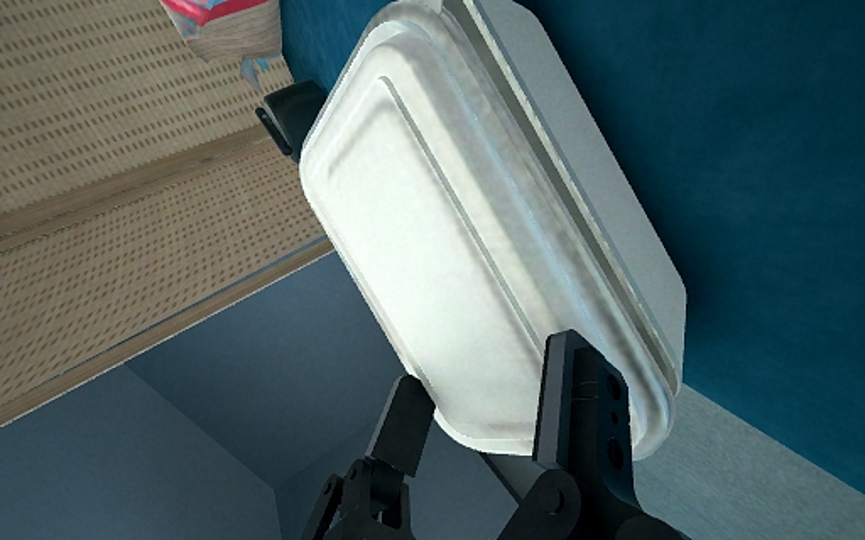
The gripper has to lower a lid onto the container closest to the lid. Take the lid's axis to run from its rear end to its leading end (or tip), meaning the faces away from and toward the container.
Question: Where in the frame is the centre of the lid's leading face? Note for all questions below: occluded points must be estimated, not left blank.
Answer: (447,268)
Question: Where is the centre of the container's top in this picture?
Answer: (491,223)
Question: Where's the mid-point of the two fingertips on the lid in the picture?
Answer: (482,362)
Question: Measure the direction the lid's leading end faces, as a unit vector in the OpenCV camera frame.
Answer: [0.62, -0.36, 0.70]
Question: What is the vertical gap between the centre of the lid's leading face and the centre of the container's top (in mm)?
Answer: 29.0
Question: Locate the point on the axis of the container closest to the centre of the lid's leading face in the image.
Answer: (442,251)
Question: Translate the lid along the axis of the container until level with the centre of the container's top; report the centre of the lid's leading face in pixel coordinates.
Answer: (495,240)
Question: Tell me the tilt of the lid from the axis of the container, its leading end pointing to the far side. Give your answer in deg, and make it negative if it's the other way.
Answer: +27
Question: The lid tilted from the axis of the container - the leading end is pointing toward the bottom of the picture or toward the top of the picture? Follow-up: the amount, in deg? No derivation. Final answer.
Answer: 1 deg down
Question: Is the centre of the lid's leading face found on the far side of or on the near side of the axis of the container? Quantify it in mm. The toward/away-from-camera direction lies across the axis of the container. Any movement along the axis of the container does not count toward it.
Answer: 5.1 mm to the far side
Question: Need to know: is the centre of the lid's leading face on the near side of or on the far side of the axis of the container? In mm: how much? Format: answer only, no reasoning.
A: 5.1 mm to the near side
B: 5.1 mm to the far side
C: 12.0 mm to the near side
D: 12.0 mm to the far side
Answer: B
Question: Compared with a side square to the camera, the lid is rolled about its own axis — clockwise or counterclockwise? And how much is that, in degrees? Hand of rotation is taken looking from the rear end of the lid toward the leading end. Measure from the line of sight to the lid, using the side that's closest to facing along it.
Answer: 3 deg clockwise
